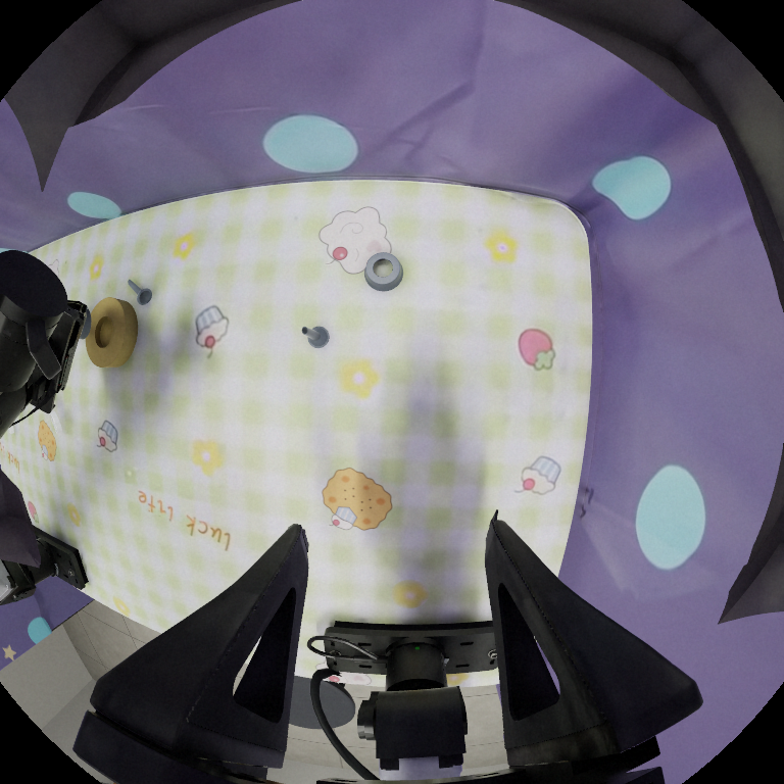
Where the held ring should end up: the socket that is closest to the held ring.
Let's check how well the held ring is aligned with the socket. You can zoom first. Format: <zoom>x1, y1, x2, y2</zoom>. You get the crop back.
<zoom>50, 280, 160, 390</zoom>
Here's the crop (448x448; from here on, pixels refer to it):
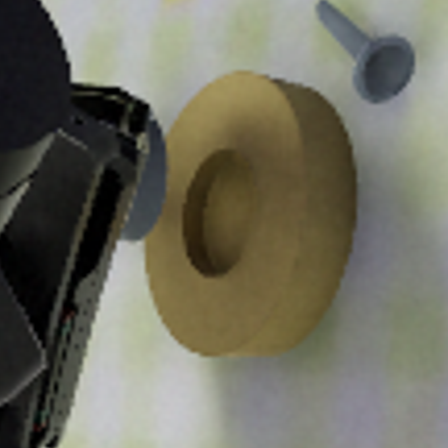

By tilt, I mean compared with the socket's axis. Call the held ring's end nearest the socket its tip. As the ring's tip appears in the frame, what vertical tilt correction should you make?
Tip tilted down

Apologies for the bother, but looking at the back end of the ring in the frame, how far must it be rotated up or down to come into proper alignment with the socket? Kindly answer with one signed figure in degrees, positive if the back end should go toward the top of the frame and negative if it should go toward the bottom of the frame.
+6.7°

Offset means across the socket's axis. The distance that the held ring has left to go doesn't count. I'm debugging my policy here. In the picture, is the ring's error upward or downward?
Upward

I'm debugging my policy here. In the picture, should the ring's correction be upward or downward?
Downward

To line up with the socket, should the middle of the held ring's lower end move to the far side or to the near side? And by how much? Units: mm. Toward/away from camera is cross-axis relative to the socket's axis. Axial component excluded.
far side, 1.6 mm

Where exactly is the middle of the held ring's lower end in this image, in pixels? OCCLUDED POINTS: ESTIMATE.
(134, 175)

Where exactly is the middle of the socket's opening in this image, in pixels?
(217, 212)

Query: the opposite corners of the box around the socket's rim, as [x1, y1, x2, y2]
[182, 148, 255, 277]

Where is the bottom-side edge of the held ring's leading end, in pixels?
(129, 242)

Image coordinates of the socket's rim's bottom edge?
(208, 277)

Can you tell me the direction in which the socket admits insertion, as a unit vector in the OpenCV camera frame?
[0.03, -0.04, 1.00]

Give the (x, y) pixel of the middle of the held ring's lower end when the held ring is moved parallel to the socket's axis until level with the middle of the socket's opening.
(224, 189)

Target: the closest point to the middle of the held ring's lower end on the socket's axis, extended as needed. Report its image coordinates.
(127, 200)
